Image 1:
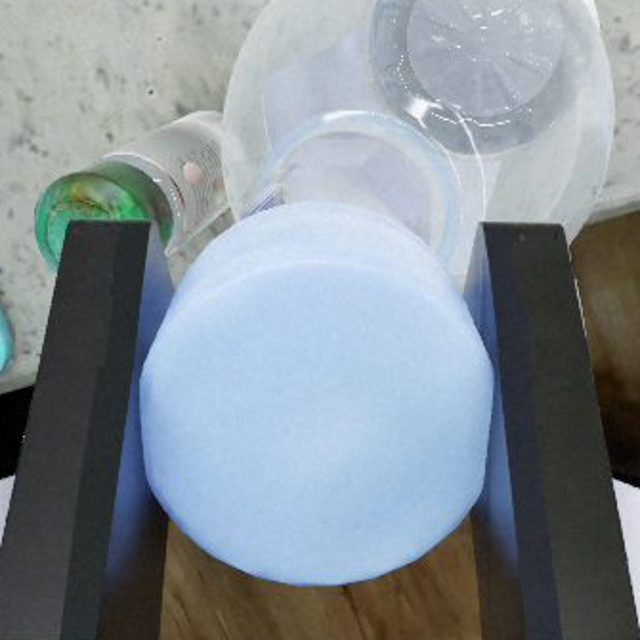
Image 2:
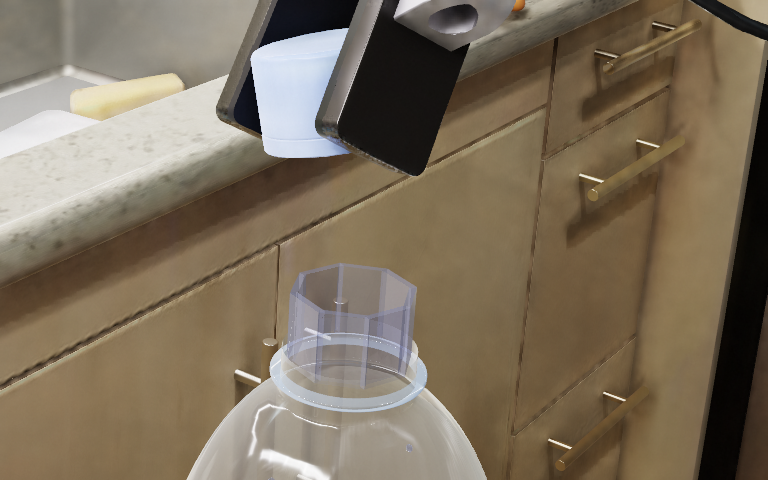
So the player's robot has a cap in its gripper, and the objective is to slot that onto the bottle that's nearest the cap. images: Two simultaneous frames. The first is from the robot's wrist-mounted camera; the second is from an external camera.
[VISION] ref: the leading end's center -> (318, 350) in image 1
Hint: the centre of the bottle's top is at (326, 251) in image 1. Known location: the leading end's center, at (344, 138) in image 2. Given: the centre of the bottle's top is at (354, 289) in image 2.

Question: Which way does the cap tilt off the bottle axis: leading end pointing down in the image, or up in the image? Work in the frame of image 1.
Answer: down
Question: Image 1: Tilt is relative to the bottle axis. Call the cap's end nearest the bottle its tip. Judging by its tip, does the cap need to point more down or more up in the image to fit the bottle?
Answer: up
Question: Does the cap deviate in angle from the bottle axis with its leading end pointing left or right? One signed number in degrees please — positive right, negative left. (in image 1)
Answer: -14
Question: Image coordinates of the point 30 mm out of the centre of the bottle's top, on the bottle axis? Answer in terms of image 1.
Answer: (254, 350)
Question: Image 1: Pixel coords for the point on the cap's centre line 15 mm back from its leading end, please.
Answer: (318, 414)
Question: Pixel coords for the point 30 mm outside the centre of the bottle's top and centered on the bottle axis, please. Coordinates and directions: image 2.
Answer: (364, 142)
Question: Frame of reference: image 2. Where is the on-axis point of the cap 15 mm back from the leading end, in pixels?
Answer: (331, 59)
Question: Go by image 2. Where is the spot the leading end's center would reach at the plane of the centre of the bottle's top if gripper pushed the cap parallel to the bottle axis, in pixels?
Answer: (335, 277)
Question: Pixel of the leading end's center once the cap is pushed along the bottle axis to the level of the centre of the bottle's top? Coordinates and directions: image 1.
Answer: (373, 254)
